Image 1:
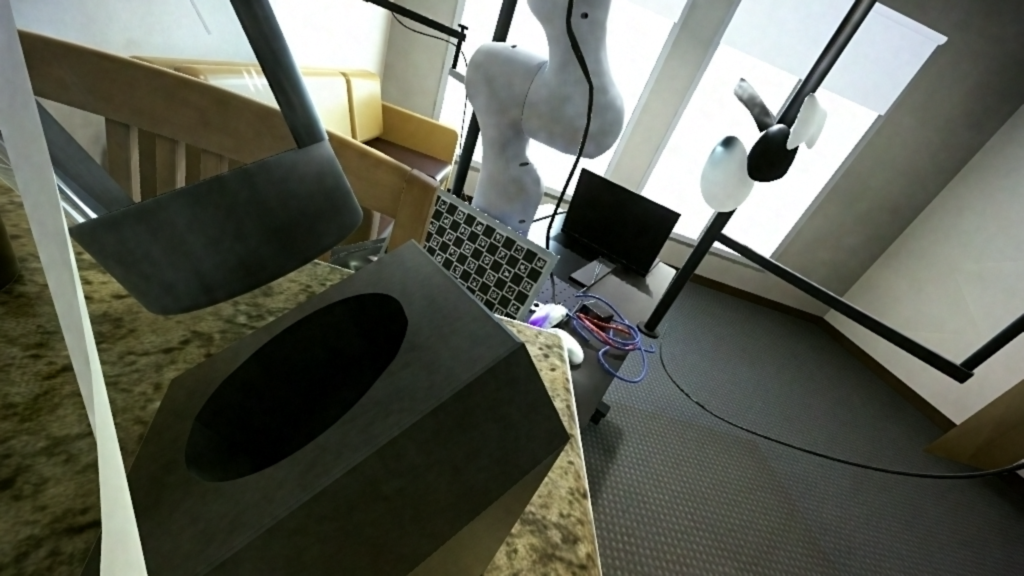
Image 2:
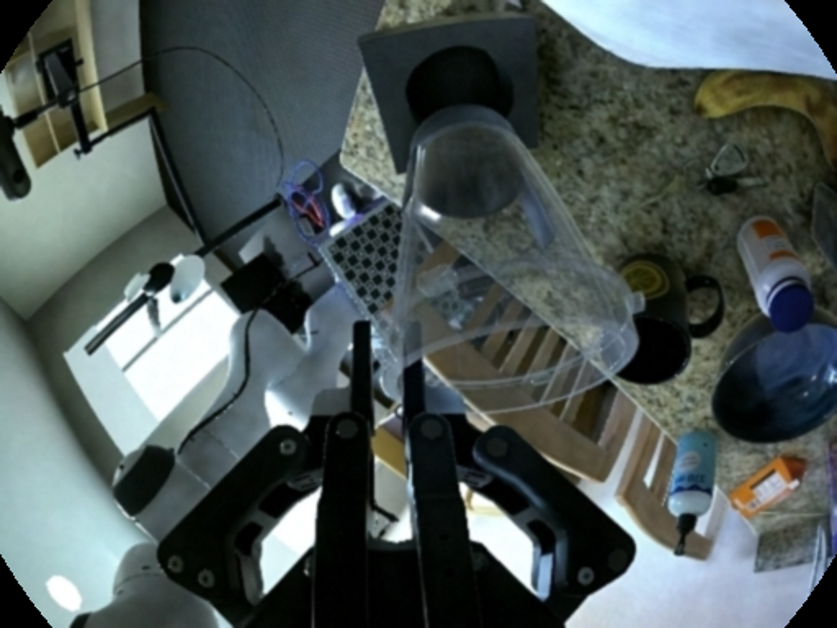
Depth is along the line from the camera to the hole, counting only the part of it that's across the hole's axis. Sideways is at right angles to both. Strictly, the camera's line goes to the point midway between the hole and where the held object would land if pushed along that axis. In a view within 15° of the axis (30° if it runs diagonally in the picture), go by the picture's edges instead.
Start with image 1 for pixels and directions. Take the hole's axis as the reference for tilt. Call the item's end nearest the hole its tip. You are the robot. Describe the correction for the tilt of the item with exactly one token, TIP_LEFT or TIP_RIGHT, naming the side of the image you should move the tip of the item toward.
TIP_RIGHT
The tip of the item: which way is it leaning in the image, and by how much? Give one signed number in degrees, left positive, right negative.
6°
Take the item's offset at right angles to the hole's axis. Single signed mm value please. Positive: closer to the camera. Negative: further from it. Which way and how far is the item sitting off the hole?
-25
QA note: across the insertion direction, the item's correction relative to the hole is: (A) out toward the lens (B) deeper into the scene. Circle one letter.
A
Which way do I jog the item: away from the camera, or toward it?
toward
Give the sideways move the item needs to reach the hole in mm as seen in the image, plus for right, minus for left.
-16 mm
